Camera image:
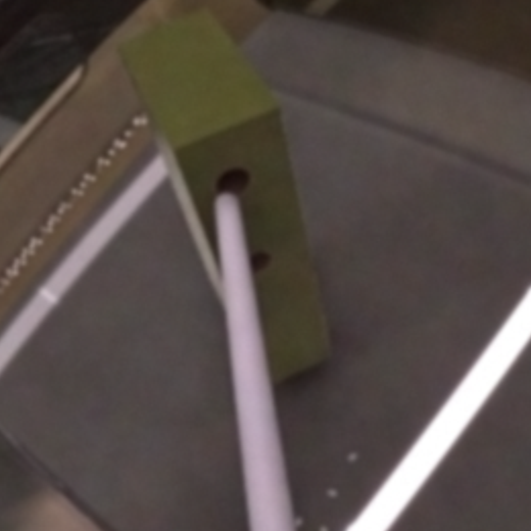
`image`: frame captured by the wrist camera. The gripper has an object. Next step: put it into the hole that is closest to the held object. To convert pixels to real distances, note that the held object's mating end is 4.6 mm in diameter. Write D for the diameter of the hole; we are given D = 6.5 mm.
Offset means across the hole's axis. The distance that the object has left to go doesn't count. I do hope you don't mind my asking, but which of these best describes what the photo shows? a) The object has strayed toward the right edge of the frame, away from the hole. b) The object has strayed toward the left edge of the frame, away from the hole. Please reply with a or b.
b
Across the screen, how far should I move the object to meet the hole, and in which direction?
2.6 mm to the right
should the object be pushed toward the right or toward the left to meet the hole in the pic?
toward the right
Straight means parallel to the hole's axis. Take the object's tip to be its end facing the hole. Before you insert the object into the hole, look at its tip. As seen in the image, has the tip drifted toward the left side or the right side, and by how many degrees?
The right side, 12 degrees
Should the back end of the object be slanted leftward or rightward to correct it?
It should be slanted rightward.
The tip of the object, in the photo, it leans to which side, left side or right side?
right
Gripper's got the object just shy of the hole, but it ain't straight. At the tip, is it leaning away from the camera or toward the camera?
Away
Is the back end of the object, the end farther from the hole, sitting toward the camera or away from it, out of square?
Toward the camera
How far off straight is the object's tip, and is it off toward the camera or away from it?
10°, away from the camera
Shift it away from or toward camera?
Toward
